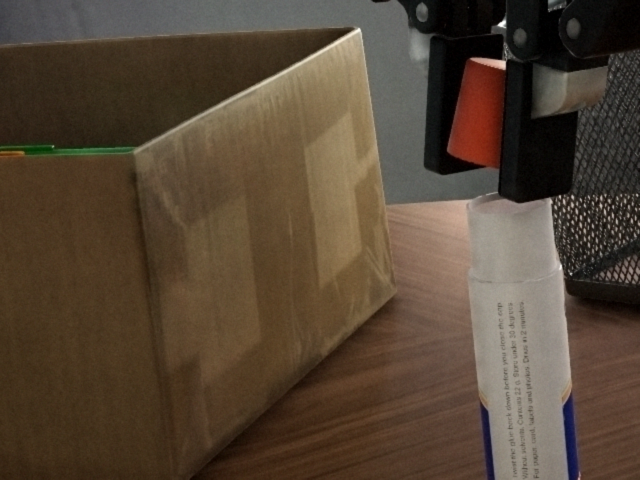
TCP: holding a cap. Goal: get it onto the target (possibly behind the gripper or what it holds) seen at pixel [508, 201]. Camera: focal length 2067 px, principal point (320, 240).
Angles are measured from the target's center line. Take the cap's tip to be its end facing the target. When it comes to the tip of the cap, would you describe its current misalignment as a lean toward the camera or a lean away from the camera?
Toward
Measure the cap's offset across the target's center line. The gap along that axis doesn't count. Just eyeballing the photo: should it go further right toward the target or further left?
It should go further right.
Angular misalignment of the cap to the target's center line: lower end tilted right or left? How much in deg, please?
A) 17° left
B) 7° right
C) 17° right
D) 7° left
A
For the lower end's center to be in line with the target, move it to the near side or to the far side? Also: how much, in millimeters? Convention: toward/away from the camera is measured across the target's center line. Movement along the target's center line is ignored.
1 mm to the near side
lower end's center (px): (494, 161)
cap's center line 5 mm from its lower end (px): (498, 143)
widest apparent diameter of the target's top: 84 px
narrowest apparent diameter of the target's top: 23 px
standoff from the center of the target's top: 11 mm
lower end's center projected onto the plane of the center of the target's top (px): (498, 201)
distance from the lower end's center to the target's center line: 3 mm
